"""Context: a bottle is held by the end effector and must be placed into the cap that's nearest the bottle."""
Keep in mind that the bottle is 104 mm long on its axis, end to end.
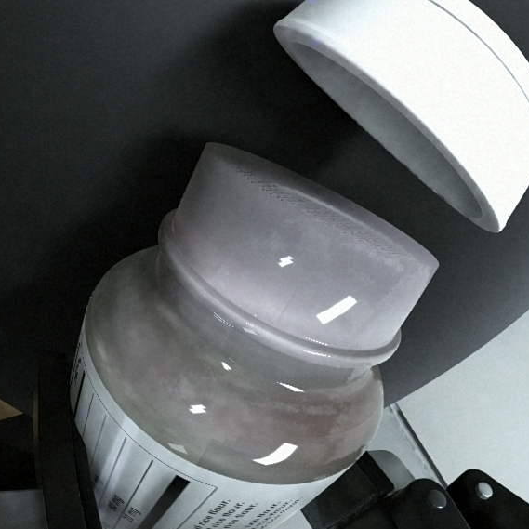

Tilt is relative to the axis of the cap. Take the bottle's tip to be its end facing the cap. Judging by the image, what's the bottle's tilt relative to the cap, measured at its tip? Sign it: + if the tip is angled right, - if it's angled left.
-15°
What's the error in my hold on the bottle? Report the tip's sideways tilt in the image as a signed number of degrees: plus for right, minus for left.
-15°
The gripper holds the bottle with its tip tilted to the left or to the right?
The tip is tilted to the left.
